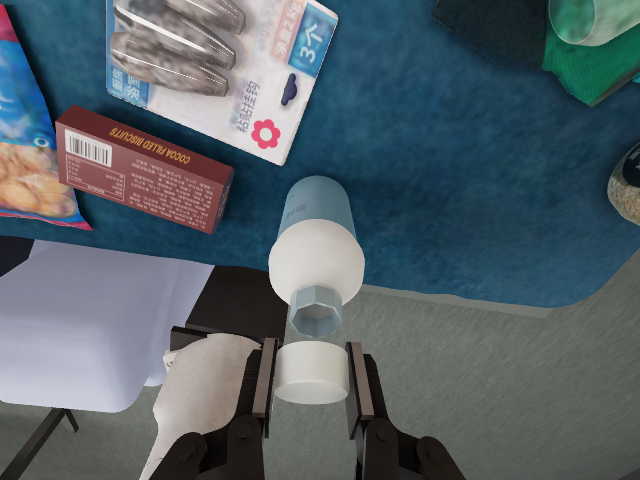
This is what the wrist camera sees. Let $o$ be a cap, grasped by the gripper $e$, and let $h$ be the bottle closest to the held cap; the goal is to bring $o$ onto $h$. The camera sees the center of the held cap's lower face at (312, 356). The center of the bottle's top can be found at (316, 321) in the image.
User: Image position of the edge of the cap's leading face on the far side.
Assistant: (312, 369)

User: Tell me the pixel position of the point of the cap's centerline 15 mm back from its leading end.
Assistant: (311, 388)

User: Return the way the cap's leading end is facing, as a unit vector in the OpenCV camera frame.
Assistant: [0.01, -0.72, 0.70]

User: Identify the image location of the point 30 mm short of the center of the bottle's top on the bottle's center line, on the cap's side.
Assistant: (315, 370)

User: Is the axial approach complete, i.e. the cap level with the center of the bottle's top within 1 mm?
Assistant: No

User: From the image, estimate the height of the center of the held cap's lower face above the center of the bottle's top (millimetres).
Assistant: 20.9 mm

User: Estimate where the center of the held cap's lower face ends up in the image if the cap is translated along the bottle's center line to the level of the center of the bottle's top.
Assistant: (313, 324)

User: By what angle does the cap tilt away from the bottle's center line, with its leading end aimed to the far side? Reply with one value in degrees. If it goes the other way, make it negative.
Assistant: -14

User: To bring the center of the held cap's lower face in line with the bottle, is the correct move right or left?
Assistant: Right

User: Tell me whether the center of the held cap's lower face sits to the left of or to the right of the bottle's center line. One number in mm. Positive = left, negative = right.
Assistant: +1.7

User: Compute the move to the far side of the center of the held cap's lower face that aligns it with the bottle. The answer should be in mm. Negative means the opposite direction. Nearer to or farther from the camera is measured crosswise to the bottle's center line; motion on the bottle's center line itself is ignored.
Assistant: -2.4

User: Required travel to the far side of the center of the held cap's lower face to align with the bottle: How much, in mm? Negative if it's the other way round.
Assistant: -2.4
